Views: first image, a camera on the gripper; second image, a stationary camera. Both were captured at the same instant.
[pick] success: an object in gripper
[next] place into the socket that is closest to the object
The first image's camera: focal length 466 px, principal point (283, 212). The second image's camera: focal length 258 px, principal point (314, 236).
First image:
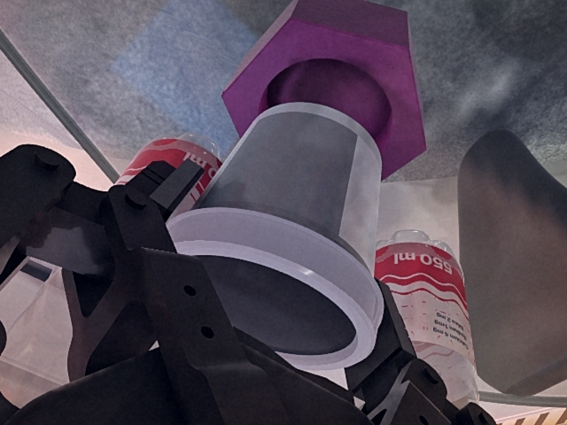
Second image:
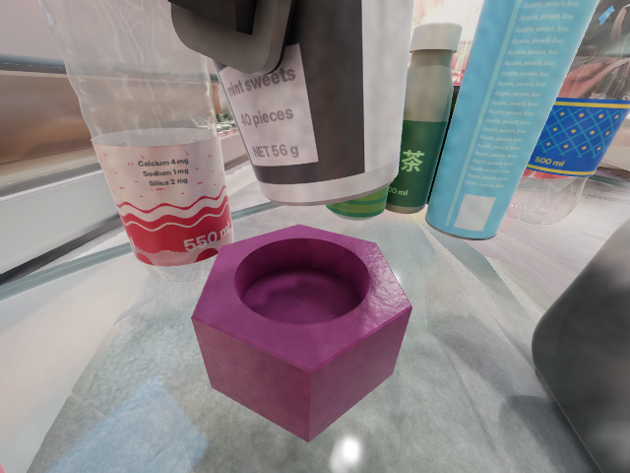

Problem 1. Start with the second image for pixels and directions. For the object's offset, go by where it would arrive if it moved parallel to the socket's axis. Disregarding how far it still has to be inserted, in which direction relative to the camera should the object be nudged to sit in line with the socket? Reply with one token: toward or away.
toward

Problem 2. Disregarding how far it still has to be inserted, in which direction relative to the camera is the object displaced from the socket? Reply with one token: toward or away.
away

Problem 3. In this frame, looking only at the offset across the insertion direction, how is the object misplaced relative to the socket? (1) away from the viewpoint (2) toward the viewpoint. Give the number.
1

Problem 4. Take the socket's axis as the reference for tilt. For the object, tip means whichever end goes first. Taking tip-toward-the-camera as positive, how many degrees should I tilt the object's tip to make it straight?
-3 degrees

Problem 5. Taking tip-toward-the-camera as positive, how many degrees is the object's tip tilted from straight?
3 degrees

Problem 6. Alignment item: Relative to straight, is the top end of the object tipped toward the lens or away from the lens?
The top end is tipped 3° away from the lens.

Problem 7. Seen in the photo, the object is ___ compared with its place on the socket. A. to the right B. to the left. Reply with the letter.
A

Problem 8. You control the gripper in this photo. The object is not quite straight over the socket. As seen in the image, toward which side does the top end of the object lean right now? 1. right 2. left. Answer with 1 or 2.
2
